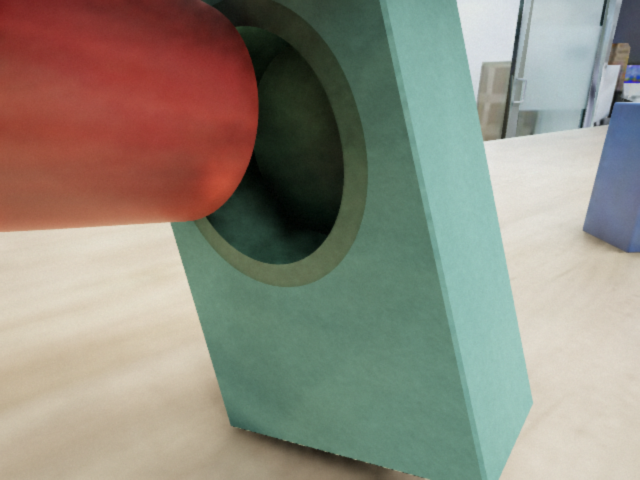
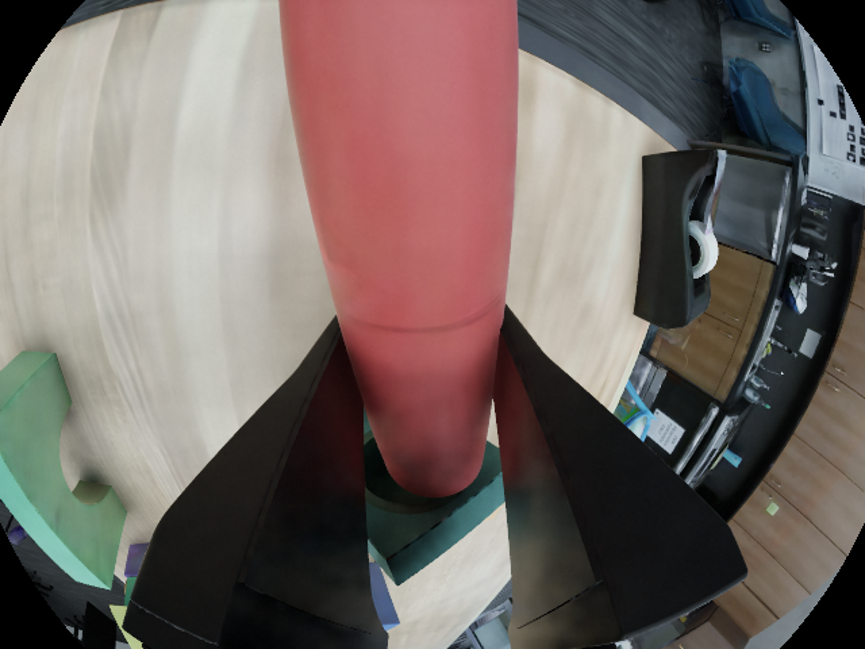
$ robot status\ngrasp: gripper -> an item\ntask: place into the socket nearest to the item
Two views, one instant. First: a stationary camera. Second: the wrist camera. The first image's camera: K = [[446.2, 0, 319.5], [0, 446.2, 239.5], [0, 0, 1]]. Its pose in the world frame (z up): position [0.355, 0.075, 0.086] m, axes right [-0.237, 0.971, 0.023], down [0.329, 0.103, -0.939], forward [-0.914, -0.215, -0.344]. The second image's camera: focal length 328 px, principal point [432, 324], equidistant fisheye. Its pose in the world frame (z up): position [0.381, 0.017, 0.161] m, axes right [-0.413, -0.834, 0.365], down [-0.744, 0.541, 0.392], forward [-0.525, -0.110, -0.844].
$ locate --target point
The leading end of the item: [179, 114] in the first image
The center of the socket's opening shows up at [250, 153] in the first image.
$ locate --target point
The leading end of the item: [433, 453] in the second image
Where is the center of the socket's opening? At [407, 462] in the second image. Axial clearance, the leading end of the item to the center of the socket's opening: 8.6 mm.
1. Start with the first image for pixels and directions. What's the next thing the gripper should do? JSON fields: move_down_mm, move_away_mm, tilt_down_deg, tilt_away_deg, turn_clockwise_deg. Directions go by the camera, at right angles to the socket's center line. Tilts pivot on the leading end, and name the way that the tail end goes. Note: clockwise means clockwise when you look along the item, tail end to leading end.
{"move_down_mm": 8.2, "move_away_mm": -7.8, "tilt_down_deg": 12, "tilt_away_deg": 7, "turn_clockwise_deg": 0}
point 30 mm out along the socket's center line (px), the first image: [94, 178]
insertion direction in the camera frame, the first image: [0.60, -0.26, 0.75]
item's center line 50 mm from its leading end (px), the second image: [425, 367]
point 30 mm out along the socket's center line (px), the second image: [399, 408]
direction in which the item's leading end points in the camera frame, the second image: [0.04, 0.77, 0.64]
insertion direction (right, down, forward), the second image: [0.05, 0.90, 0.44]
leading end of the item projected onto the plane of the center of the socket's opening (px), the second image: [434, 467]
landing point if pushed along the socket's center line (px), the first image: [216, 112]
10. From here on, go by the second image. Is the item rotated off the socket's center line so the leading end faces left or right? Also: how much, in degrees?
right, 1°
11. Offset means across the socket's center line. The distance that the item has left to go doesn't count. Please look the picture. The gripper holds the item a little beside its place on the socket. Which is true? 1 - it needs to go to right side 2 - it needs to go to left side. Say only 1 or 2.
2
